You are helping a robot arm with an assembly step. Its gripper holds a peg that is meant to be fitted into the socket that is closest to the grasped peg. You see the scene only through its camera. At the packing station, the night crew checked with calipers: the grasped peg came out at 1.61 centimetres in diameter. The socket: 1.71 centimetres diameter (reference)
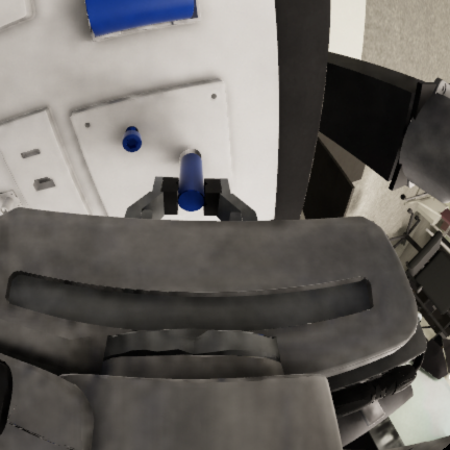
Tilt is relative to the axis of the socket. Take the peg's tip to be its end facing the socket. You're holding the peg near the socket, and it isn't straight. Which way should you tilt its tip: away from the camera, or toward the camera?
toward
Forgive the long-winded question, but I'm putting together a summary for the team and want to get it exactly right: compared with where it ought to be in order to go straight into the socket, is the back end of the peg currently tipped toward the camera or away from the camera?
Toward
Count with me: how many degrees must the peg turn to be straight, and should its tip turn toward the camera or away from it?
6 degrees, toward the camera.
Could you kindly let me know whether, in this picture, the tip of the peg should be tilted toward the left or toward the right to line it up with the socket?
The tip should be tilted toward the left.
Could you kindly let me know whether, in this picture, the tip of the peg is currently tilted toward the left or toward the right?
The tip is tilted toward the right.
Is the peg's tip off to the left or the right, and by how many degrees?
The right, 11°
